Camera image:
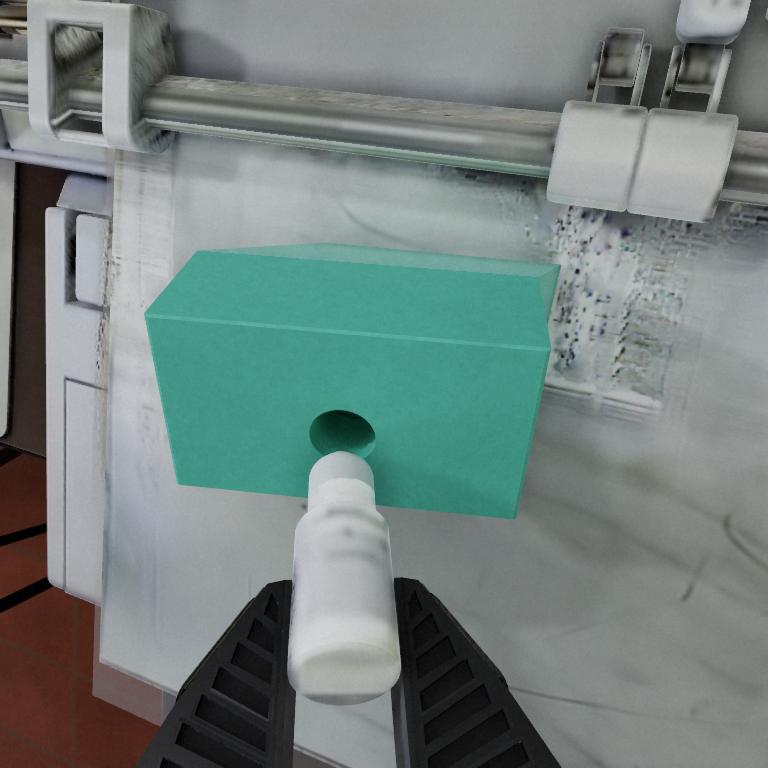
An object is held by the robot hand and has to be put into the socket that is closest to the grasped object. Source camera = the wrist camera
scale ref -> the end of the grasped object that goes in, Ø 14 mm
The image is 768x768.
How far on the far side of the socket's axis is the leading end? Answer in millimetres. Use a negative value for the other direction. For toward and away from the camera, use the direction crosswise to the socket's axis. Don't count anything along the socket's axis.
4.4
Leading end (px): x=341, y=460
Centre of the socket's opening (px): x=342, y=437
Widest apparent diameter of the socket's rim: 67 px
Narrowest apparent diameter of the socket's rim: 51 px
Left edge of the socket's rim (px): x=309, y=428
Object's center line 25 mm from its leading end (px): x=342, y=547
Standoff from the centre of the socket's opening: 3.0 mm
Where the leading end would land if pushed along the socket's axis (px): x=343, y=452
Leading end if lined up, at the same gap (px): x=340, y=445
